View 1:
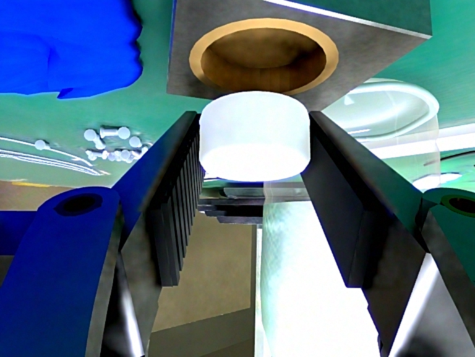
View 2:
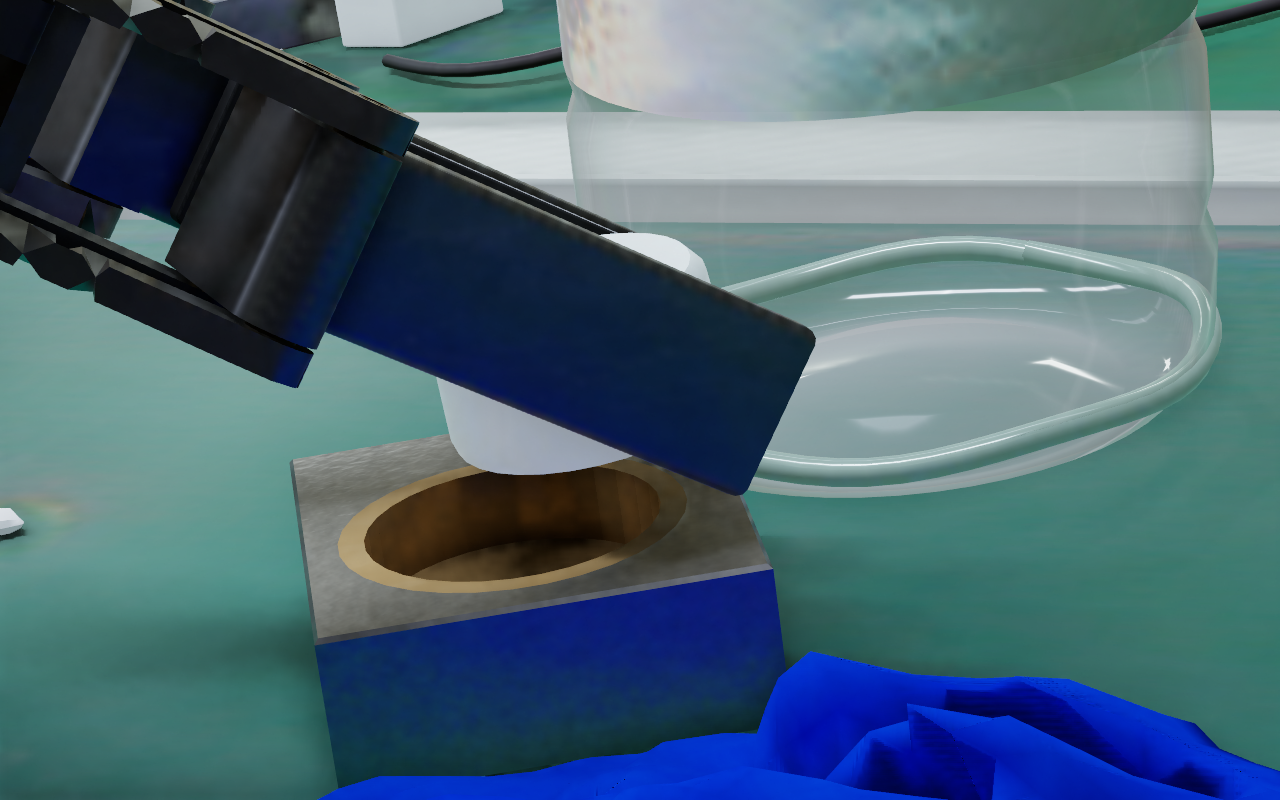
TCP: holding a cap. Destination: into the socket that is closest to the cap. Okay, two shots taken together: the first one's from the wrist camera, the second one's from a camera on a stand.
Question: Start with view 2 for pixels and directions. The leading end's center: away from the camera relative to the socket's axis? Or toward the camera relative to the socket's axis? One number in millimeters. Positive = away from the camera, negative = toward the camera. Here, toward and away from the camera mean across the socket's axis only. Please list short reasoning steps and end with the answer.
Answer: View 2: leading end at [594, 412], socket at [512, 521]
View 1: leading end at [253, 119], socket at [262, 67]
Let g be the gap along the axis, d the offset away from view 2's camera, and s the offset to the right in view 2
s ≈ 12.0 mm
In view 2 it looks 11.7 mm out along the axis: 0.93 g + 0.37 d = 11.7
In view 1 it looks -2.6 mm across the axis (right is positive): 0.92 d - 0.39 s = -2.6
Solving: g = 11.7 mm, d = 2.3 mm
Final answer: 2.3

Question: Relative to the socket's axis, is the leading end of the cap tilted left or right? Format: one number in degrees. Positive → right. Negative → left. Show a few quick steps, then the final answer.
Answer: Leading end at [594, 412]
10 mm back along its center line: [575, 337]
If it were straight, that would be at [584, 335]
The difference has a component of 8.8 px left
At about 8.21 px/mm, that's 8.8 / 8.21 = 1.1 mm
Its tail end leans asin(1.1 / 10) = 6° that way, so its leading end points right
Final answer: 6

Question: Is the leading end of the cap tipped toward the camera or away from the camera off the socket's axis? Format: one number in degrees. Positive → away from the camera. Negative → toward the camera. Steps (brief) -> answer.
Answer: If it were straight, the cap would be seen about 70° from end-on
It's seen about 69° from end-on
Its tail end leans 70 - 69 = 1° toward the camera, so its leading end points away from the camera
Final answer: 1
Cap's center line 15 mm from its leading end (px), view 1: [254, 162]
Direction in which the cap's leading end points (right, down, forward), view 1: [0.01, -0.97, 0.26]
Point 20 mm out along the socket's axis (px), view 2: [489, 369]
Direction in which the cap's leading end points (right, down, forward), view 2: [0.23, 0.90, 0.36]
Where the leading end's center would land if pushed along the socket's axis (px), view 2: [607, 500]
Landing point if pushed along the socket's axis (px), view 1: [254, 86]

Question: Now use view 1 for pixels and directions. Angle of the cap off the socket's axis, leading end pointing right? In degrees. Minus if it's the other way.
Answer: -1

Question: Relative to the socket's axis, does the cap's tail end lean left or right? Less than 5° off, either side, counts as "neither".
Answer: neither
